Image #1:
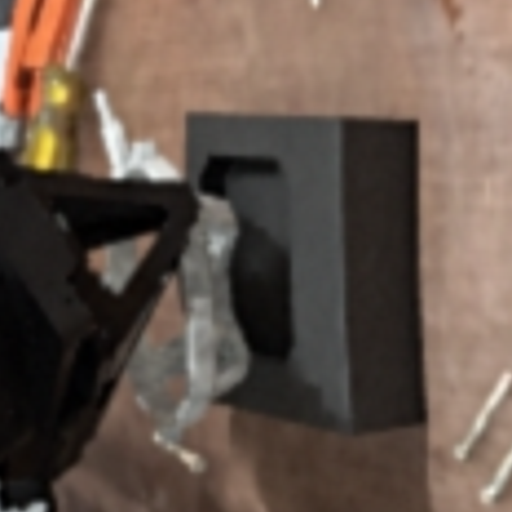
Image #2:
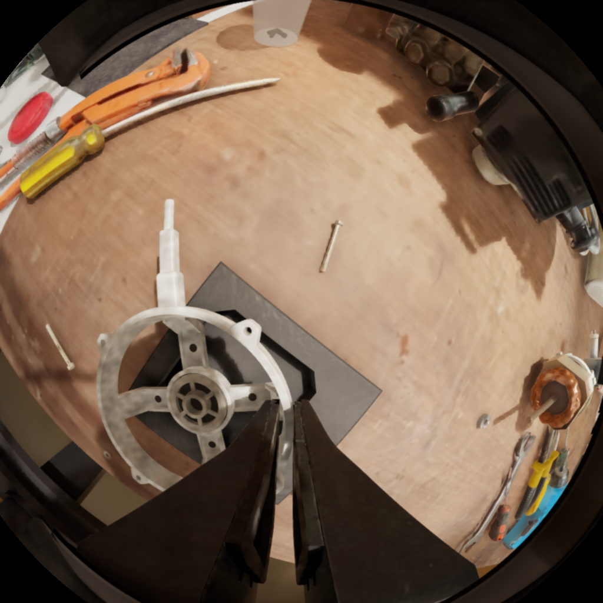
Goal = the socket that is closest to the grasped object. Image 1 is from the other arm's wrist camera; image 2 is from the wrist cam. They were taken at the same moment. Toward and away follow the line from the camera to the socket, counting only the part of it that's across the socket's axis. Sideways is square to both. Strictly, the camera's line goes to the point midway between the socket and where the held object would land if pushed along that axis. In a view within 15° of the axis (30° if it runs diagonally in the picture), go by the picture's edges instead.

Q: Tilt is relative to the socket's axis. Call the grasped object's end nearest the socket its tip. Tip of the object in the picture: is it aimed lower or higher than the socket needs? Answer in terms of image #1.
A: higher

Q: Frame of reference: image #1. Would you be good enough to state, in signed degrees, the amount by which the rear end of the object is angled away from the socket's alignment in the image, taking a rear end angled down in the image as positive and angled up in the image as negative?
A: +3°

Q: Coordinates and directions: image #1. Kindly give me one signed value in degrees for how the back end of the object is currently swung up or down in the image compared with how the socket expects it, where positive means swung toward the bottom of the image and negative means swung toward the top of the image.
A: +3°

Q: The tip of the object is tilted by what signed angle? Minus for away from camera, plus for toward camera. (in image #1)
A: +8°

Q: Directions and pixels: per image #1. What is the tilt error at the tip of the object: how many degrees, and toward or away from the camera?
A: 8° toward the camera

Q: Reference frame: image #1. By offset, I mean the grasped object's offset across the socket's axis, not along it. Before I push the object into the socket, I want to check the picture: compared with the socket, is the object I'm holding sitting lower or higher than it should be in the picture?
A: lower

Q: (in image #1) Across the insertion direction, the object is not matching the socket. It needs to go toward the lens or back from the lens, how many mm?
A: Toward the lens, 12.3 mm.

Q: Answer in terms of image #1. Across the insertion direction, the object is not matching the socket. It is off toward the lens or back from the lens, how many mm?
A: Back from the lens, 12.3 mm.
